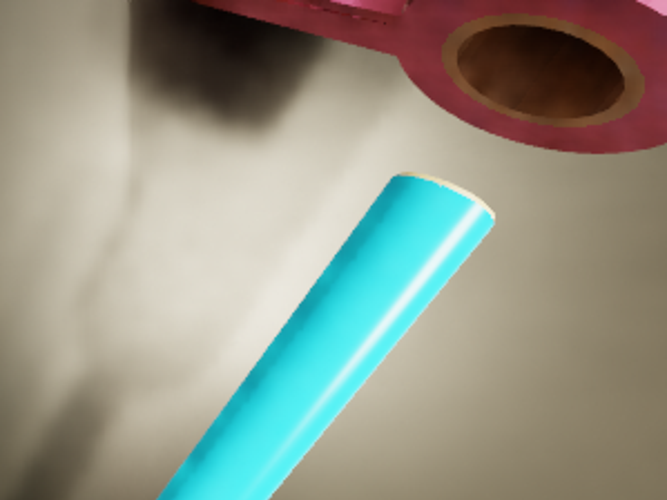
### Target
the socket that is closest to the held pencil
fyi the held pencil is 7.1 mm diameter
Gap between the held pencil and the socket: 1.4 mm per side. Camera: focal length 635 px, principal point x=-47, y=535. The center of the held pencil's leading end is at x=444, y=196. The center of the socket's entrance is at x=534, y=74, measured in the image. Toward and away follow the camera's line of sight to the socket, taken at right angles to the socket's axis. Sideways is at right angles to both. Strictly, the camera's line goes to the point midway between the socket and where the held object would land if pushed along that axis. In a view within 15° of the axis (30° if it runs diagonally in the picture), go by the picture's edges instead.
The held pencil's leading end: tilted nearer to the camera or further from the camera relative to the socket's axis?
Nearer

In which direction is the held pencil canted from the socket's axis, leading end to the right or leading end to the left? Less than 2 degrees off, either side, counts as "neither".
neither

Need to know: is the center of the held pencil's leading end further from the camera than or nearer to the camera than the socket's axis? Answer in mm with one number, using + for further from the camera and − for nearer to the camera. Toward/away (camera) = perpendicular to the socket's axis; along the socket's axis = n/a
-1.9

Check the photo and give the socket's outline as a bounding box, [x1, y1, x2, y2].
[456, 24, 624, 118]

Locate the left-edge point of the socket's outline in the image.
x=458, y=48

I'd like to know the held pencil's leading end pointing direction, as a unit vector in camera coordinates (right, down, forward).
[0.45, -0.78, -0.43]

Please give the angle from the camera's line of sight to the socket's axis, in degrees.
65 degrees

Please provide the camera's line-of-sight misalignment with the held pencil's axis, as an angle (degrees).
76 degrees

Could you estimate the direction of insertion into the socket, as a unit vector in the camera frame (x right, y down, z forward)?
[0.46, -0.81, -0.37]

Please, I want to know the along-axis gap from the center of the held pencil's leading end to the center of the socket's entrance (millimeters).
8.6 mm

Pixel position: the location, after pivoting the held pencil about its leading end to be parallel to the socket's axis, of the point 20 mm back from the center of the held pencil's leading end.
x=256, y=449

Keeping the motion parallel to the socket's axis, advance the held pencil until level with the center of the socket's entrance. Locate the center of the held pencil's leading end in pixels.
x=546, y=59
